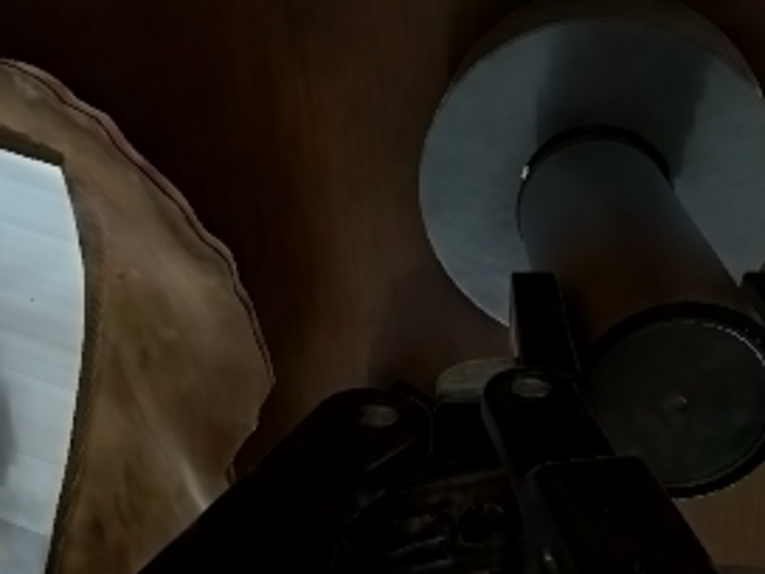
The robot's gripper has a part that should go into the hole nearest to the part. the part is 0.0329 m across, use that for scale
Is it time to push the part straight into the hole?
No. Tilt the part's back end 10° left and 4° away from the camera, pivoting on its leading end. Shift the part 1 mm right. Then guide it straight in.

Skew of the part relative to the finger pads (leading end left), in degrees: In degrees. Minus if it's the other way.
1
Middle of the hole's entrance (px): (596, 196)
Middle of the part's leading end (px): (592, 208)
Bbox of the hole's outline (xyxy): [519, 124, 674, 264]
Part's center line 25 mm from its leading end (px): (612, 253)
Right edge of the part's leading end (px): (669, 207)
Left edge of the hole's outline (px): (519, 193)
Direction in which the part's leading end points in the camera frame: [0.00, -0.37, 0.93]
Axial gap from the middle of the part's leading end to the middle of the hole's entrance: 6 mm
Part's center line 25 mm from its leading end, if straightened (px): (589, 262)
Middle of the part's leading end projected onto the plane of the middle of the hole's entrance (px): (593, 197)
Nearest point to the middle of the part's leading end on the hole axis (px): (595, 207)
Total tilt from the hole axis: 11°
